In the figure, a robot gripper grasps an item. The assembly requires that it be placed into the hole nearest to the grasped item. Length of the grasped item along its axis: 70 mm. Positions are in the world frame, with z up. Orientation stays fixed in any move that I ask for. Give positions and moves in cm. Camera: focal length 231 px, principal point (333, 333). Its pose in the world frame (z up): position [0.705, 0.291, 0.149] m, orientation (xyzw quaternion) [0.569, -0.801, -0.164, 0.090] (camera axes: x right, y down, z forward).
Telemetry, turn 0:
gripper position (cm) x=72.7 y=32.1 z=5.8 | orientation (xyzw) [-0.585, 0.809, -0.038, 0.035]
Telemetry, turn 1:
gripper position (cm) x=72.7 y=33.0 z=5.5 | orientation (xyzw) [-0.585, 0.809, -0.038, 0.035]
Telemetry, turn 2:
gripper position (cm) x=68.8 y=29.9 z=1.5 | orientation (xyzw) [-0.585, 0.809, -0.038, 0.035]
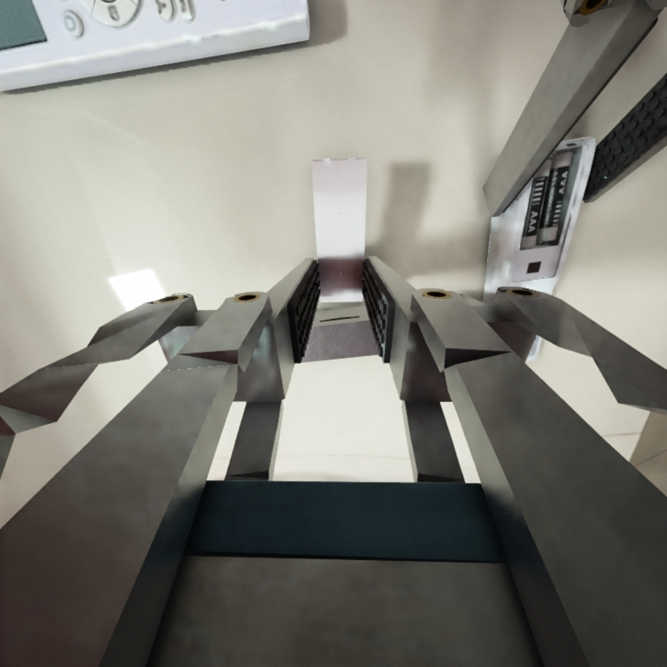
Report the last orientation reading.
[-0.585, 0.809, -0.038, 0.035]
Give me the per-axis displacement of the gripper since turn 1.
x=-3.9 y=-3.1 z=-4.0
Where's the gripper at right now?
x=68.8 y=29.9 z=1.5
